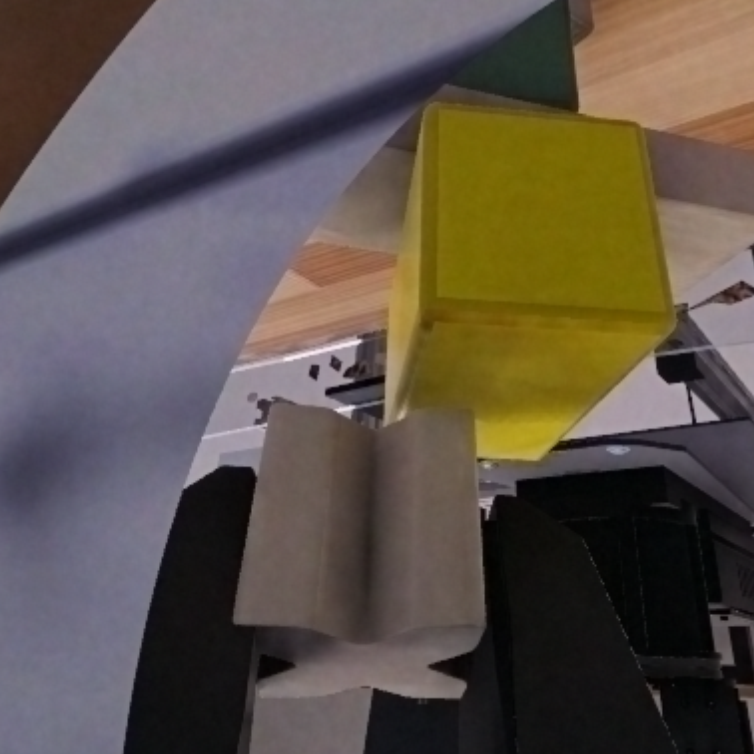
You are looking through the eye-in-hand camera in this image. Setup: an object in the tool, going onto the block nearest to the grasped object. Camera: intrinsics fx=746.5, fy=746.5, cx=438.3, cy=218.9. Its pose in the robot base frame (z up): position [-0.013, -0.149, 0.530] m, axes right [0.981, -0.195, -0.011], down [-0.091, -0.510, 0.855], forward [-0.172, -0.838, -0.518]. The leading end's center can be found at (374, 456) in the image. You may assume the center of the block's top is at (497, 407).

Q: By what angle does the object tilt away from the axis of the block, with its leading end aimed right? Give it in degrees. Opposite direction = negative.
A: -1

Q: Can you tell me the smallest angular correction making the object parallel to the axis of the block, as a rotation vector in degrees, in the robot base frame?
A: [15, -4, 0]

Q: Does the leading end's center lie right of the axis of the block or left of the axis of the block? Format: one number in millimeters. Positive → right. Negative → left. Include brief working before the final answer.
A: Leading end at (374, 456), block at (497, 407)
Gap along the axis ≈ 7.8 mm
Pushed straight on, it lands at (377, 398)
Its miss has a component of 120.4 px left
Scale that way ≈ 7.26 px/mm
Offset = 120.4 / 7.26 = 16.6 mm
Answer: -16.6

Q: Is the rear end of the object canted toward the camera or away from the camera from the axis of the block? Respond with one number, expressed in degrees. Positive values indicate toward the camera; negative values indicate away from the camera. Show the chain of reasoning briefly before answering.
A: If it were straight, the object would be seen about 77° from end-on
It's seen about 61° from end-on
Its rear end leans 77 - 61 = 16° toward the camera, so its leading end points away from the camera
Answer: +16

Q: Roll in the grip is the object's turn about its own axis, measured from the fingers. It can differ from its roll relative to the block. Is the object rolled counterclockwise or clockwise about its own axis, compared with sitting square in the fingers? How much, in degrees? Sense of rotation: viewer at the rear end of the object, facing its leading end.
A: counterclockwise, 5°

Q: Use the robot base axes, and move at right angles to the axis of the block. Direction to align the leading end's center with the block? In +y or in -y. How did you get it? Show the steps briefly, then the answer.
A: Move right ≈ 16.6 mm, along [0.98, -0.20, 0.00]
Move away from the camera ≈ 3.5 mm, along [-0.20, -0.98, 0.00]
y: 16.6 × -0.2 + 3.5 × -0.98 = -6.8 mm
Answer: -y

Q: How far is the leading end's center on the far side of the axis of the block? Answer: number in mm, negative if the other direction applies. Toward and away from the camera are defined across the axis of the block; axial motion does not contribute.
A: -3.5

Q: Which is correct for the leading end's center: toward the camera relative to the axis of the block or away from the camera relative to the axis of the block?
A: toward

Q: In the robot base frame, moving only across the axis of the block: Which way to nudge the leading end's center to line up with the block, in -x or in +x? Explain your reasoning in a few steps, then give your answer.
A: Move right ≈ 16.6 mm, along [0.98, -0.20, 0.00]
Move away from the camera ≈ 3.5 mm, along [-0.20, -0.98, 0.00]
x: 16.6 × 0.98 + 3.5 × -0.2 = 15.6 mm
Answer: +x

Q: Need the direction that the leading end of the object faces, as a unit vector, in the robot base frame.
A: [-0.07, -0.26, -0.96]

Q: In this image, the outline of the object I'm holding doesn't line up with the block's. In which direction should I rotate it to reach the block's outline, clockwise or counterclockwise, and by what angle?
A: Clockwise, 4°.

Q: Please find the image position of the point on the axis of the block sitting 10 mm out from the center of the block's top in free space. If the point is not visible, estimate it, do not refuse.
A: (500, 481)

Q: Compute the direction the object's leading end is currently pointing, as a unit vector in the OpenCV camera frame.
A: [-0.01, -0.69, 0.73]

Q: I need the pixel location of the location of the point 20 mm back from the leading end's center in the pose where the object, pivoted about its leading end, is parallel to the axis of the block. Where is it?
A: (364, 631)

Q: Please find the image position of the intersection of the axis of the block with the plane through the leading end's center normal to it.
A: (499, 464)
